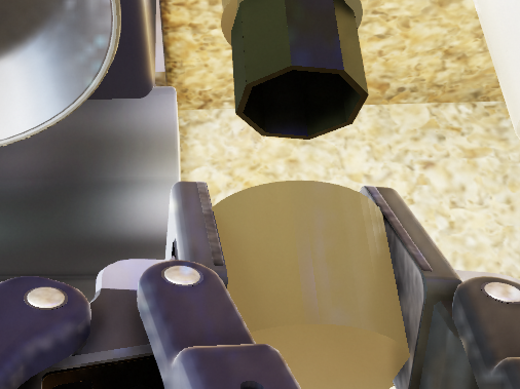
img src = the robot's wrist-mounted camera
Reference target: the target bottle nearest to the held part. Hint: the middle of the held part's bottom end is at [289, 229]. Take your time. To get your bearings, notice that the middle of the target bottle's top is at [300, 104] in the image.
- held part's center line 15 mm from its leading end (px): [298, 307]
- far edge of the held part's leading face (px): [295, 273]
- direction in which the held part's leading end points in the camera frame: [0.04, -0.76, 0.65]
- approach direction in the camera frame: [0.04, -0.80, 0.60]
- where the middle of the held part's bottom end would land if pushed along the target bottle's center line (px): [276, 86]
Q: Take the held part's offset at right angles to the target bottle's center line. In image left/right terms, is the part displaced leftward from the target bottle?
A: Yes
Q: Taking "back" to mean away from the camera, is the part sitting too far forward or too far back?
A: too far forward
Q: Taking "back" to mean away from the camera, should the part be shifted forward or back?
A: back
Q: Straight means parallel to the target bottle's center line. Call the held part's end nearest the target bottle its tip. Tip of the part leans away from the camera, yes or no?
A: Yes
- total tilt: 4°
